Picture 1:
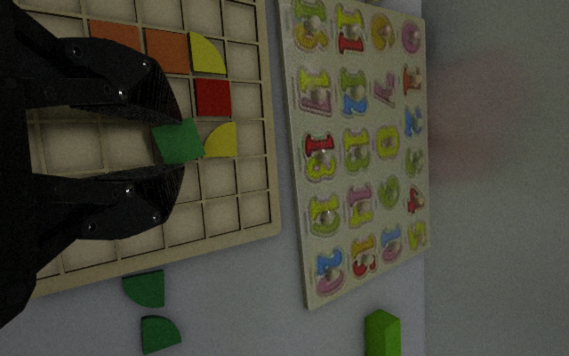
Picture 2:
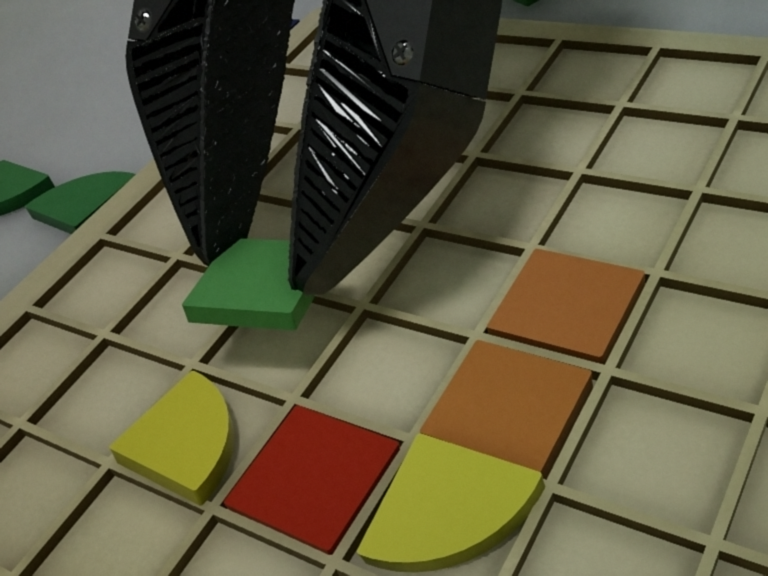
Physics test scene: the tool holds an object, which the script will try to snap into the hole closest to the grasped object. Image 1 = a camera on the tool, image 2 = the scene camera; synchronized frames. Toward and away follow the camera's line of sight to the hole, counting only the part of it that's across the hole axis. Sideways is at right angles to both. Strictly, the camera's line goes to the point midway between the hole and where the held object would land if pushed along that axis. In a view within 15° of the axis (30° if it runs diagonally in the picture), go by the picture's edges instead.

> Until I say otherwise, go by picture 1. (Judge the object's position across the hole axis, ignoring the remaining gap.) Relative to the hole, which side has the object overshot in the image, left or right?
Left
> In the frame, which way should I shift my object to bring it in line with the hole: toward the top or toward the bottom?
top
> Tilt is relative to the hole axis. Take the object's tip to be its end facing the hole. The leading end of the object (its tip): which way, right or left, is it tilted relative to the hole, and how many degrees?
Right, 9°
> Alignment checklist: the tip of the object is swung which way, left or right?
right
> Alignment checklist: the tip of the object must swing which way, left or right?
left
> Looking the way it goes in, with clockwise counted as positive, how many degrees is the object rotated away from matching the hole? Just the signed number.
-16
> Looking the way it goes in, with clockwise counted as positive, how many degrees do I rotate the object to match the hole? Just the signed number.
+16
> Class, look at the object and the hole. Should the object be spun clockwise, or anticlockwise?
clockwise
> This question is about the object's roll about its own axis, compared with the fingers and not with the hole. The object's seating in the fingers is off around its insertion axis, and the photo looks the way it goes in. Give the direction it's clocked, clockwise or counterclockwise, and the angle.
counterclockwise, 18°
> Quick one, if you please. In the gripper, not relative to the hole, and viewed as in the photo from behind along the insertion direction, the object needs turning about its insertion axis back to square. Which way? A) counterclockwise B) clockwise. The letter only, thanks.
B
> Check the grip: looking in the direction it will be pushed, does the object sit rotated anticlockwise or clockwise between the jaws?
It sits rotated anticlockwise between the jaws.
